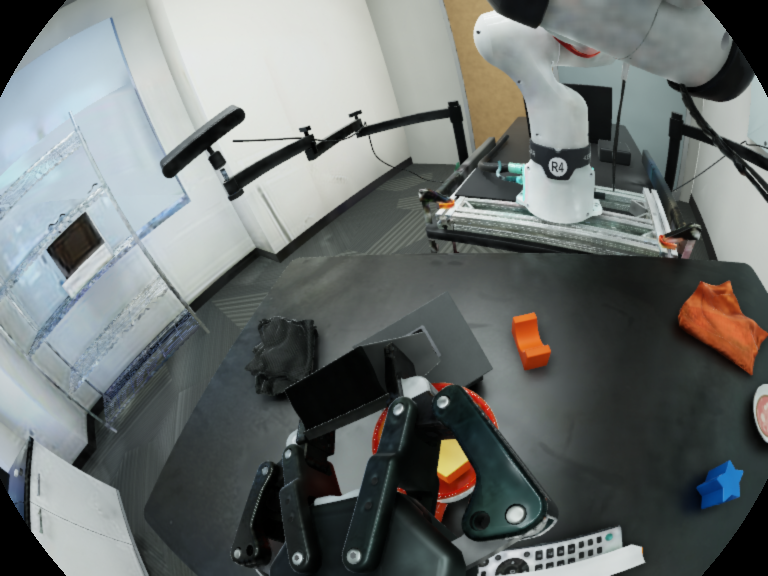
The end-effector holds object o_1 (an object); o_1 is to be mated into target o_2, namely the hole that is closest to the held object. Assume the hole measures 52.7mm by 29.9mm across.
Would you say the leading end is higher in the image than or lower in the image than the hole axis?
Lower
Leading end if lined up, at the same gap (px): (404, 358)
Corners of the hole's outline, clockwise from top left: (372, 356), (421, 327), (437, 355), (388, 383)
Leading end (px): (407, 360)
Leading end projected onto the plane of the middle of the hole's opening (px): (407, 358)
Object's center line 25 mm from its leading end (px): (398, 365)
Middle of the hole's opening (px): (404, 356)
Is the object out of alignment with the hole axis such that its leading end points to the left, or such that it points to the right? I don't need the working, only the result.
Right
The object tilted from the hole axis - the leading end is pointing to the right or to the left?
Right
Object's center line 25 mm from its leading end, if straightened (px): (406, 363)
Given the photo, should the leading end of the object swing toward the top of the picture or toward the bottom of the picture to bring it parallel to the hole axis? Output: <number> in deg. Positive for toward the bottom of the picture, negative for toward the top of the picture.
+3
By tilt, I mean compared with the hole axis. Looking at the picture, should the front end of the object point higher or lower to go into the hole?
lower
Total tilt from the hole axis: 15°
